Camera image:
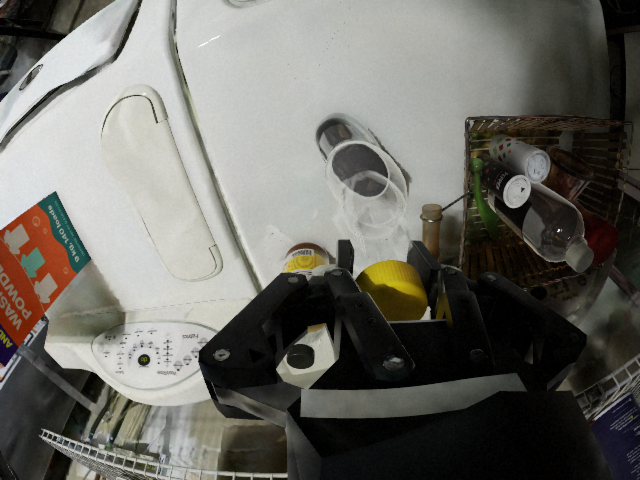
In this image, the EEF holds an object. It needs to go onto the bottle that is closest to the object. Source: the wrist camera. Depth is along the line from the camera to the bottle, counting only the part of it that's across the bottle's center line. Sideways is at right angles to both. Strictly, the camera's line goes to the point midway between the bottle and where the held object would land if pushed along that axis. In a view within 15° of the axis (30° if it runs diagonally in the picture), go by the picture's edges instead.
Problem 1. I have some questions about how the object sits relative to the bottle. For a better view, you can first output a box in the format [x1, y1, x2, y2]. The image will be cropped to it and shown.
[320, 190, 460, 330]
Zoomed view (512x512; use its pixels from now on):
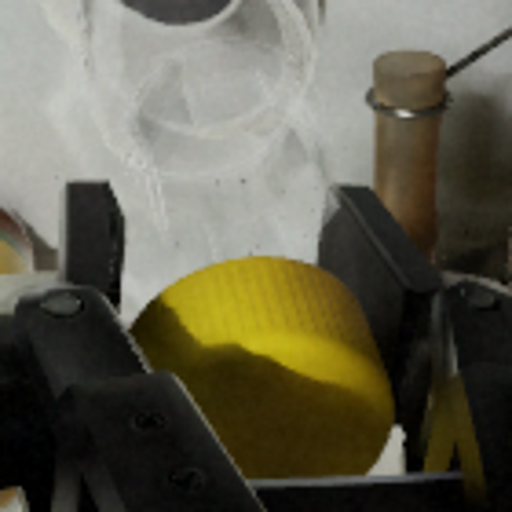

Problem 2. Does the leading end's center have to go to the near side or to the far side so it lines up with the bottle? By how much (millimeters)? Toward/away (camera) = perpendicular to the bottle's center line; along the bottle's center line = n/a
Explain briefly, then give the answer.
Leading end at (244, 359), bottle at (246, 196)
Gap along the axis ≈ 20.5 mm
Pushed straight on, it lands at (220, 271)
Its miss has a component of 63.7 px to the far side
Scale that way ≈ 5.46 px/mm
Offset = 63.7 / 5.46 = 11.7 mm
=> Near side, 11.7 mm

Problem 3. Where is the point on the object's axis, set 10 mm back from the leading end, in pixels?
(257, 409)

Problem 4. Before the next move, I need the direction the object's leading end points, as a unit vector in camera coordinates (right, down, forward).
[0.01, -0.51, 0.86]

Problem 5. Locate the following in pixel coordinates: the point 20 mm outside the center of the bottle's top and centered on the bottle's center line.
(276, 277)

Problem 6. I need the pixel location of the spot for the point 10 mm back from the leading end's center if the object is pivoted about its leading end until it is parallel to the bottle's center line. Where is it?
(258, 409)
